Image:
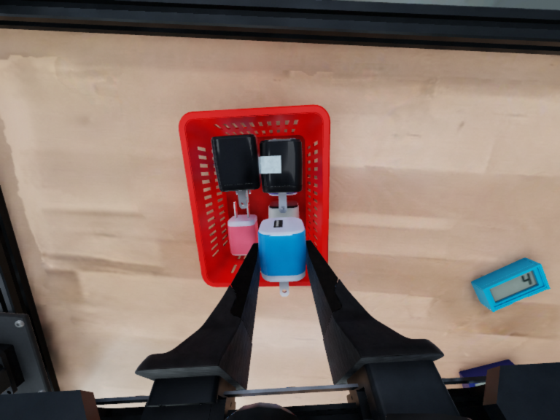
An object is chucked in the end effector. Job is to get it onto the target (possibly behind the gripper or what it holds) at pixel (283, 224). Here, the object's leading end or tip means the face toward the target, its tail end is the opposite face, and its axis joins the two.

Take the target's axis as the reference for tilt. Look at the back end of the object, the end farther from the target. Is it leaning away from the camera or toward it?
Away
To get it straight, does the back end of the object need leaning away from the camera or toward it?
Toward the camera
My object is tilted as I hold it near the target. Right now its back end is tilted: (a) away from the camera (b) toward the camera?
a
